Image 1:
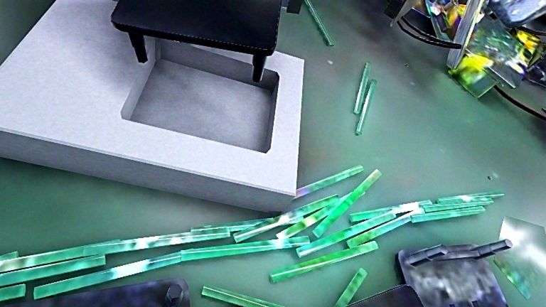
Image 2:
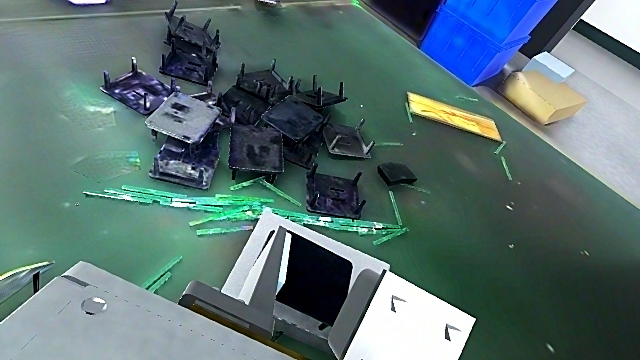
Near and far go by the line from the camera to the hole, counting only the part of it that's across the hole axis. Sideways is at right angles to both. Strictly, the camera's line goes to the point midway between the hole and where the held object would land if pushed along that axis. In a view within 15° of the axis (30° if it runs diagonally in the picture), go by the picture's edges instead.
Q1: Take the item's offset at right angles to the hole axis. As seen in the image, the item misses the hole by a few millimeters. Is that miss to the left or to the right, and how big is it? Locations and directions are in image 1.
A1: To the left, 3.2 mm
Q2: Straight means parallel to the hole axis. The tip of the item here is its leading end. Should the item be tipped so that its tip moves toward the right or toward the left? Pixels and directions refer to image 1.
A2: Its tip should move toward the left.
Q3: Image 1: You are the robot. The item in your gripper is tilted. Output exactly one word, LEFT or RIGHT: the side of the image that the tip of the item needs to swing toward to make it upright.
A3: LEFT
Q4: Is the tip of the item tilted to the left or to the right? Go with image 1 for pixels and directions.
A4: The tip is tilted to the right.
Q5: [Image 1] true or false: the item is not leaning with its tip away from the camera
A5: false
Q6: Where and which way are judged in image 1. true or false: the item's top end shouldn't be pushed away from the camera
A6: false
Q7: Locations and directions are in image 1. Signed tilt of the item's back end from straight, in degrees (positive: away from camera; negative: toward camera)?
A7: -3°
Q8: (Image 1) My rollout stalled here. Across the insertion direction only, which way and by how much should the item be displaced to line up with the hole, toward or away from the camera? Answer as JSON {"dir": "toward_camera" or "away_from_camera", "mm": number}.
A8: {"dir": "toward_camera", "mm": 16.1}
